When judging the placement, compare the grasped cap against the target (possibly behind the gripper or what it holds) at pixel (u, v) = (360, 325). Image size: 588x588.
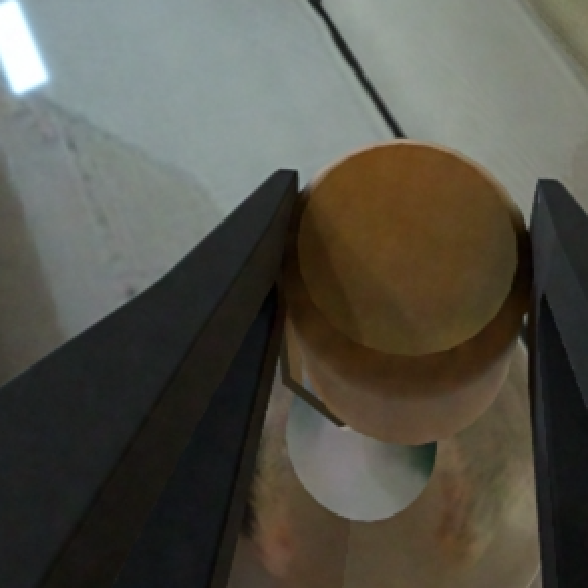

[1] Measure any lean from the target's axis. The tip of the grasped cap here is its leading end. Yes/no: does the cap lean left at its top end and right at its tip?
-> no

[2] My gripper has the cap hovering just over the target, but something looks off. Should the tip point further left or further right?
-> Further right.

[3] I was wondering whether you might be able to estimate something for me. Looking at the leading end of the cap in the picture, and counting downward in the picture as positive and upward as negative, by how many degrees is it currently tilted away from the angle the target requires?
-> +13°

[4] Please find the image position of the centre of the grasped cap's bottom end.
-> (406, 322)

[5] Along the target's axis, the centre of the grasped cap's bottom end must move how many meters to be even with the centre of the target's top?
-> Can't tell exactly when looking along the axis: probably 0.0030 to 0.0180 m. A look from the side would help.

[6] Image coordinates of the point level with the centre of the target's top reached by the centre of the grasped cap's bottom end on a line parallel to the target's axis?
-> (405, 326)
